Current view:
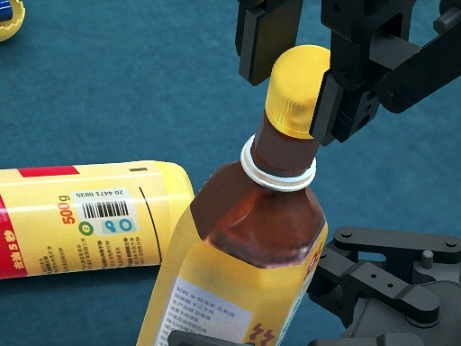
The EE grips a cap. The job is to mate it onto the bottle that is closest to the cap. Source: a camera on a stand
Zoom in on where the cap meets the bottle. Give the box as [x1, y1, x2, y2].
[200, 50, 330, 180]
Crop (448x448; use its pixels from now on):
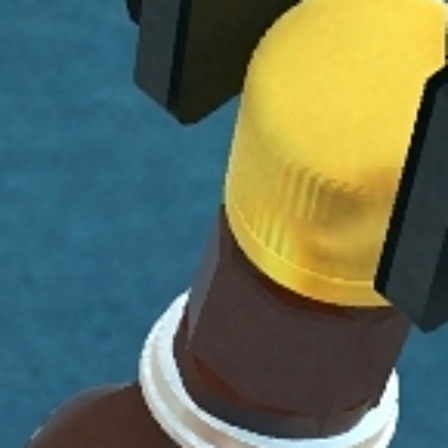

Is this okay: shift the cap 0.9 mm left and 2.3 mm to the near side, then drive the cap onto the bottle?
No. Swing the cap's back end 6 degrees right and 14 degrees to the far side, pivoting on its leading end. Then make that move, and slide it straight on.

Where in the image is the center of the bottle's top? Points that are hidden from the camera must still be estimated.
(321, 252)

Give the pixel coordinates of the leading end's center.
(352, 197)

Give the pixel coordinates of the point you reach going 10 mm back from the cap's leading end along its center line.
(364, 139)

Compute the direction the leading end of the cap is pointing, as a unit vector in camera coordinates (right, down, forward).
[-0.08, 0.57, 0.82]

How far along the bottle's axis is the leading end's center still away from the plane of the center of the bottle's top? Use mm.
6.7 mm

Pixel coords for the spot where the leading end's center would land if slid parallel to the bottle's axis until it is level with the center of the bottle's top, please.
(334, 243)
